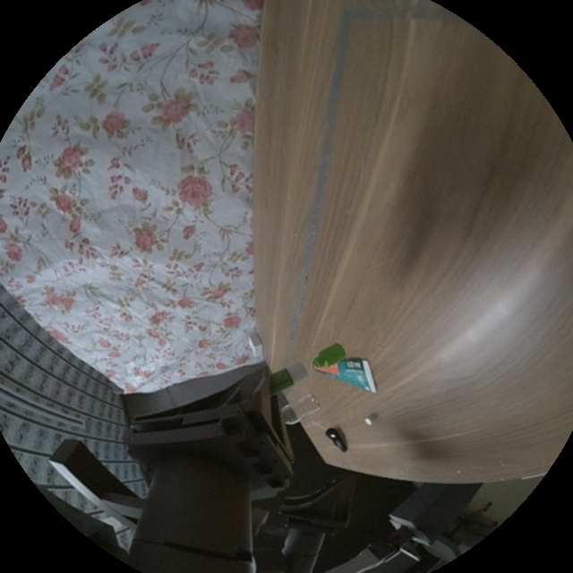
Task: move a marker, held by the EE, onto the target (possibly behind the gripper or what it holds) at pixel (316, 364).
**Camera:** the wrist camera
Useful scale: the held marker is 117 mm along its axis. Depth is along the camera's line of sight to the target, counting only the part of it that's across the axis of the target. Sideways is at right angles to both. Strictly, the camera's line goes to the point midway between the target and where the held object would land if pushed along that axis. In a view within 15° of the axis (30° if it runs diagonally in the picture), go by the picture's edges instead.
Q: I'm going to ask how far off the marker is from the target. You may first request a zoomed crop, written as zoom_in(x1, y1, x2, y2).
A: zoom_in(230, 310, 330, 410)
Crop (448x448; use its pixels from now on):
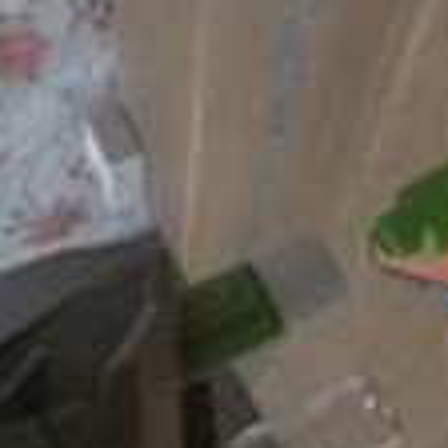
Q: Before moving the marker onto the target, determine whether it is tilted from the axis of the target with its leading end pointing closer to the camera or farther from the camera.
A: closer
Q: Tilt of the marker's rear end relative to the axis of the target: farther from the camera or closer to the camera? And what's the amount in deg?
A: farther, 6.4°
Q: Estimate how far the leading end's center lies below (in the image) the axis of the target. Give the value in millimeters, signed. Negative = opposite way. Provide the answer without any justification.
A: -0.7
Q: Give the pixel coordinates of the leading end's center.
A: x=330, y=266
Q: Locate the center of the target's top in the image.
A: x=384, y=242
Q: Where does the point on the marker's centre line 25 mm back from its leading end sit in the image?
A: x=215, y=322
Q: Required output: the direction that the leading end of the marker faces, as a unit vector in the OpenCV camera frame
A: [0.89, -0.36, 0.27]
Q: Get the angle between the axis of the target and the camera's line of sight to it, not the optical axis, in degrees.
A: 69.6°
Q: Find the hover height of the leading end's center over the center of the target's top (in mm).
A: 12.4 mm
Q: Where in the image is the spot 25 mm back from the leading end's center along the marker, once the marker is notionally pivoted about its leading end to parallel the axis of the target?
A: x=217, y=322
